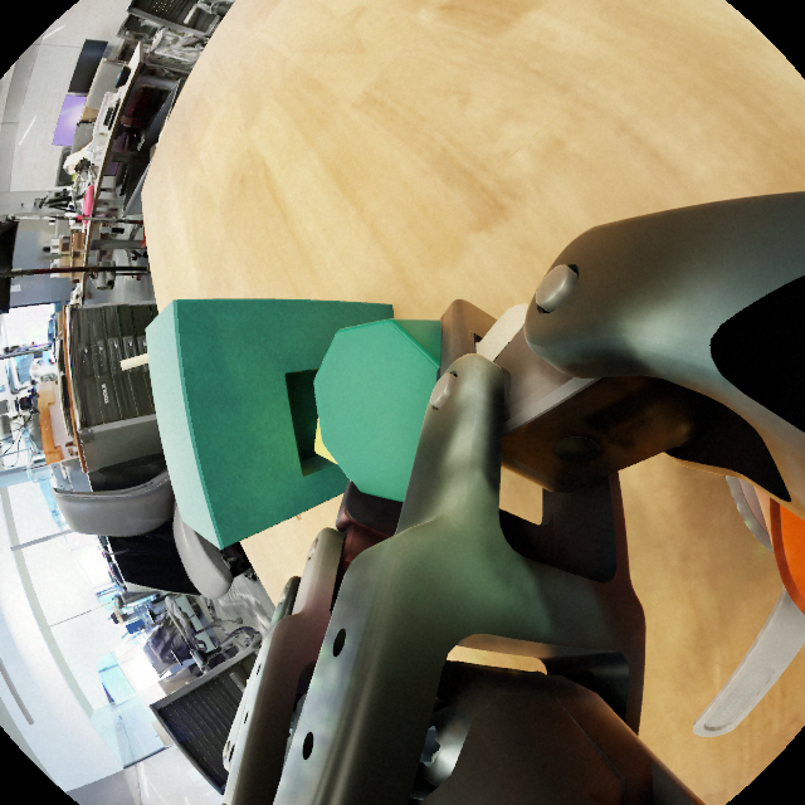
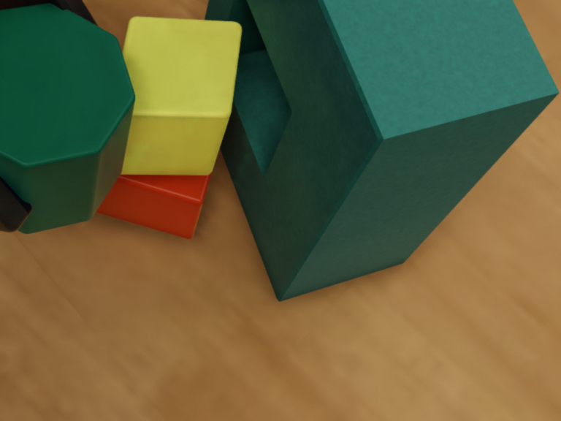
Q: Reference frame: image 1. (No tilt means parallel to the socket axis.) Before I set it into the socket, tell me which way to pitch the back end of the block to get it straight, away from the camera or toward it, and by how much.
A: Away from the camera by 2°

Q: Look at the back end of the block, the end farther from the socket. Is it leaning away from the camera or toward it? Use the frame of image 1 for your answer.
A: Toward it

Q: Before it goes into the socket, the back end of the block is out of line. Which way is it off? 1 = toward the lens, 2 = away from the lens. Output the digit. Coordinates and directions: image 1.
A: 1

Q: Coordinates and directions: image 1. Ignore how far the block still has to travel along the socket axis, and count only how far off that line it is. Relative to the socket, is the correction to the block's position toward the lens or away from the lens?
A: Away from the lens

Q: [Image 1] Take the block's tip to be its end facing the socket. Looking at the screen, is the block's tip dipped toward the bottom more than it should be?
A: No

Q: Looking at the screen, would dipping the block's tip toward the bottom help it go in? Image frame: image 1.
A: Yes

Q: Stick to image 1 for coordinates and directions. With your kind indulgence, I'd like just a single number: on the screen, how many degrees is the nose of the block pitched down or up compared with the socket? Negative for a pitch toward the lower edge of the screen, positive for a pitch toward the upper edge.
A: +2°

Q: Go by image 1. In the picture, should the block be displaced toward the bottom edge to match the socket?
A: Yes

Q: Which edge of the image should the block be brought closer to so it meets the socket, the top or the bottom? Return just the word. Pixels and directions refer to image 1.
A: bottom

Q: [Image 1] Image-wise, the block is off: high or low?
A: High
